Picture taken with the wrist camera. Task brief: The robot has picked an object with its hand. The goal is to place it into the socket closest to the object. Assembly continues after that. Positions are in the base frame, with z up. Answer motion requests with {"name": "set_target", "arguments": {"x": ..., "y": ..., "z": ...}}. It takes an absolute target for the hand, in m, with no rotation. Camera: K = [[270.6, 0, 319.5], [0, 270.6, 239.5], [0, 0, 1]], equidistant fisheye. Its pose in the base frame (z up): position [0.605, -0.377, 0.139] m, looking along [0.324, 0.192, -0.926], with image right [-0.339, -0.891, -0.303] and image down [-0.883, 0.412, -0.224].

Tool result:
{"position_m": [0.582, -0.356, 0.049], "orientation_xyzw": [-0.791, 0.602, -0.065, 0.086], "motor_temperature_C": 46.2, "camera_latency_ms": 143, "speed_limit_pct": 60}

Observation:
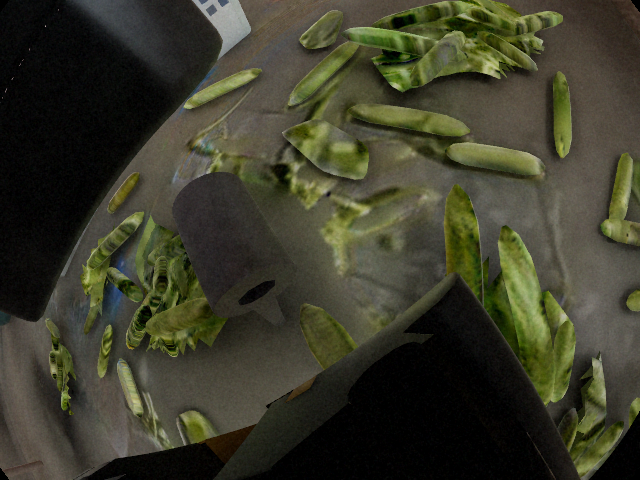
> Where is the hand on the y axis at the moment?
-0.356
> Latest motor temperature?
46.2 C
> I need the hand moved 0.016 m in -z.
{"name": "set_target", "arguments": {"x": 0.582, "y": -0.356, "z": 0.033}}
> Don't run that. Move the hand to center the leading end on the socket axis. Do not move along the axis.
{"name": "set_target", "arguments": {"x": 0.580, "y": -0.349, "z": 0.059}}
